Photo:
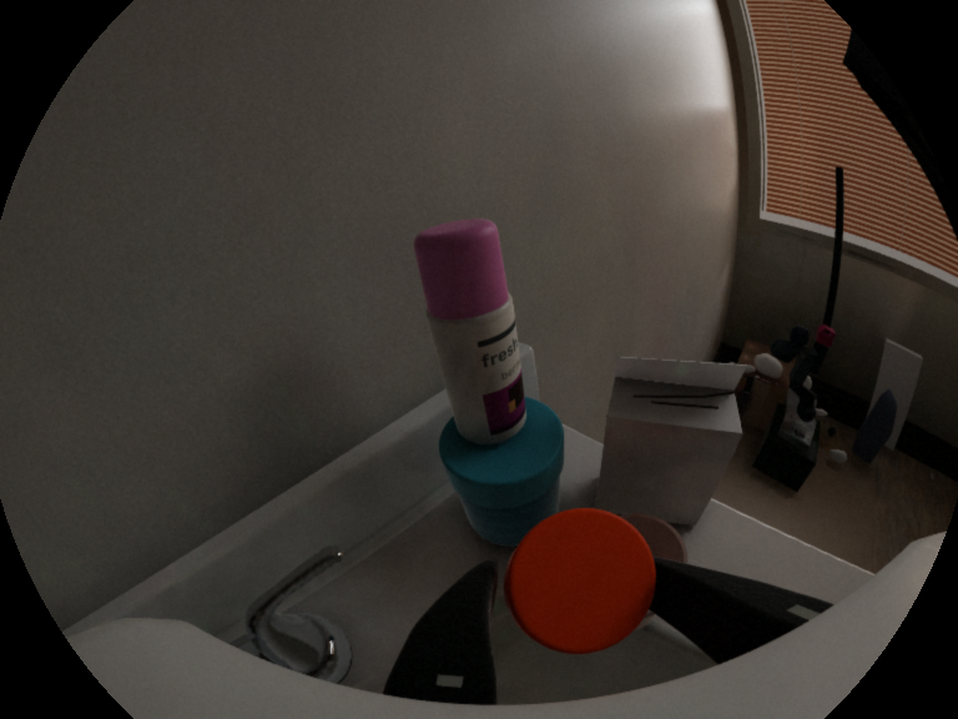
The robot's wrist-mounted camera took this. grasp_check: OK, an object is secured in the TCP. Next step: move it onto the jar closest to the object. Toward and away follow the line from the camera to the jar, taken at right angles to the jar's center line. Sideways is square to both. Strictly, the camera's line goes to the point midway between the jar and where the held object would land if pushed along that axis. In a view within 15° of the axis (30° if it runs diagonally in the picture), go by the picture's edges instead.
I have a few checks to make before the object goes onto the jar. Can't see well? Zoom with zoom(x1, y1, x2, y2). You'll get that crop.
zoom(310, 259, 770, 719)
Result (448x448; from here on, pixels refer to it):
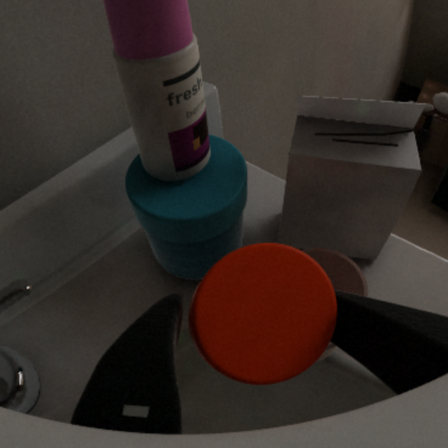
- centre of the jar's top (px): (318, 291)
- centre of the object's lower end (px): (257, 315)
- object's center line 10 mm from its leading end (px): (263, 314)
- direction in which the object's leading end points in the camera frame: [0.00, 0.64, 0.77]
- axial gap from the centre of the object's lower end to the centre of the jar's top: 19 mm
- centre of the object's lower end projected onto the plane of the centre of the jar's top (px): (254, 328)
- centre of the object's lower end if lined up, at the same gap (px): (326, 274)
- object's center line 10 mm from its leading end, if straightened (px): (258, 307)
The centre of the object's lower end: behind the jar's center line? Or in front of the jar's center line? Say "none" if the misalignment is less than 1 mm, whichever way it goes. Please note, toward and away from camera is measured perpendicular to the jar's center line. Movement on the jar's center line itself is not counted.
in front
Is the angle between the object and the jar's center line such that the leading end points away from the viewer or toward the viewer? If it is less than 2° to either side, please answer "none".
away
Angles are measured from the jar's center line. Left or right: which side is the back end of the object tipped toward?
Right
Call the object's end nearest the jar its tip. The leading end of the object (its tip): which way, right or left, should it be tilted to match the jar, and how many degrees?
Right, 17°
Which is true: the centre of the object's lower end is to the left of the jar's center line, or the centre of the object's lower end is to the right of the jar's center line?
left
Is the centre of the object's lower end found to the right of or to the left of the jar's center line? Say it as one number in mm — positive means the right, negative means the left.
-22
